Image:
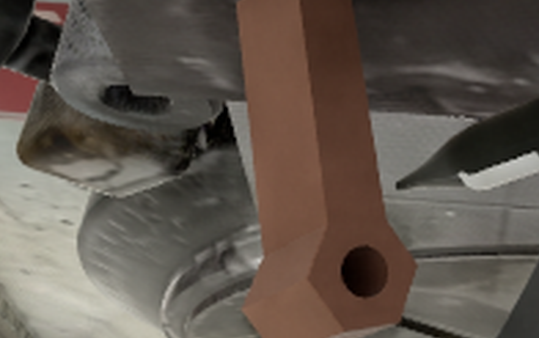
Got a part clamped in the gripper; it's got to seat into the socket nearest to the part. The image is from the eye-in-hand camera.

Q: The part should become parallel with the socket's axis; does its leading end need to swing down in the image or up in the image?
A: Down
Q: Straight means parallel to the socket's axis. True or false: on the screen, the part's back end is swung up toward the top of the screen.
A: False
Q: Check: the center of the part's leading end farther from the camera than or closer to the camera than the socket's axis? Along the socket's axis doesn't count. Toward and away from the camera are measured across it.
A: Closer
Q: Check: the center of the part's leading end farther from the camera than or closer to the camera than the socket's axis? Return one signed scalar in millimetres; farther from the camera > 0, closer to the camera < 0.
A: -2
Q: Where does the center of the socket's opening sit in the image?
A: (364, 271)
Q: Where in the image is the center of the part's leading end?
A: (400, 185)
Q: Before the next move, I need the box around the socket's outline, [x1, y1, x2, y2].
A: [341, 245, 387, 297]
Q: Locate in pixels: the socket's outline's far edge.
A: (385, 261)
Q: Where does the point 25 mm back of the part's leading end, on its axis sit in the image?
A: (511, 143)
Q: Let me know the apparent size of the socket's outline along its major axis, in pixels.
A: 53 px
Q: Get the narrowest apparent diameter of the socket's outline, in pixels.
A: 46 px
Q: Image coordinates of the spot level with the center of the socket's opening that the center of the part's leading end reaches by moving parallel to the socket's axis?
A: (329, 221)
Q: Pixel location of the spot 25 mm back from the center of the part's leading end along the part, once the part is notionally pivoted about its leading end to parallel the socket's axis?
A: (506, 131)
